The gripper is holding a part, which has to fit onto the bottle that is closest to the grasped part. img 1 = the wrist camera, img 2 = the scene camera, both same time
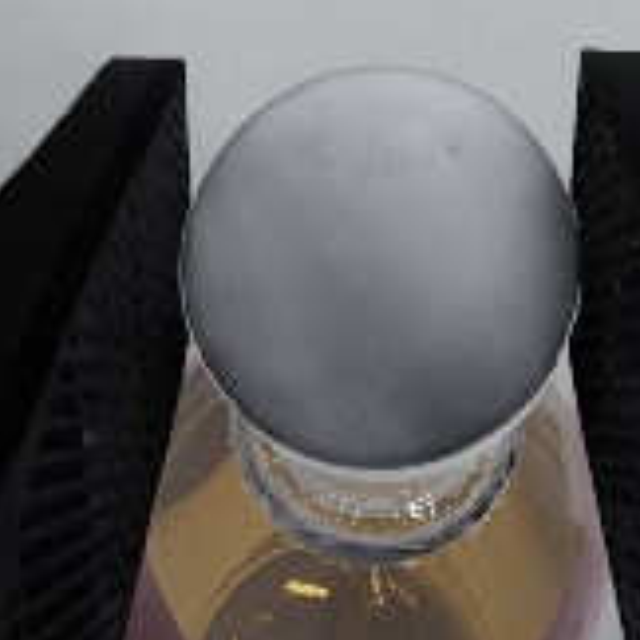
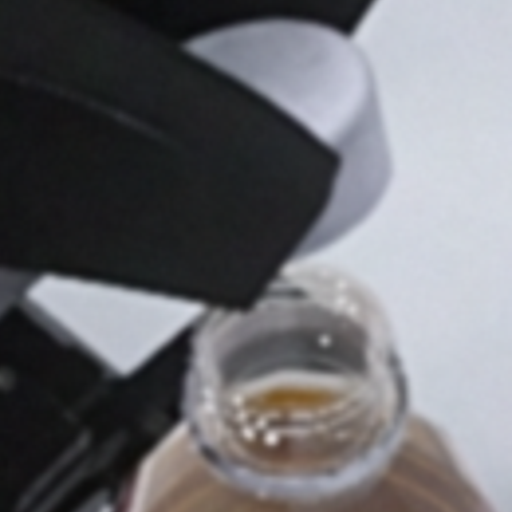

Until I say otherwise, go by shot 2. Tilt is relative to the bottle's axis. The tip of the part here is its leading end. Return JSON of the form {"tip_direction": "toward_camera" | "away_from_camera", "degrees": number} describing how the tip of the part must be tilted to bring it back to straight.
{"tip_direction": "away_from_camera", "degrees": 7}
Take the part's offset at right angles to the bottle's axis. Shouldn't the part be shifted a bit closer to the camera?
Yes
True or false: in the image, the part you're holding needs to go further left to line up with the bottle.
False
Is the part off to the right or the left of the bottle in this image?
The left
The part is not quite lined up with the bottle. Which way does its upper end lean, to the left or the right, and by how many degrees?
To the left, 10°
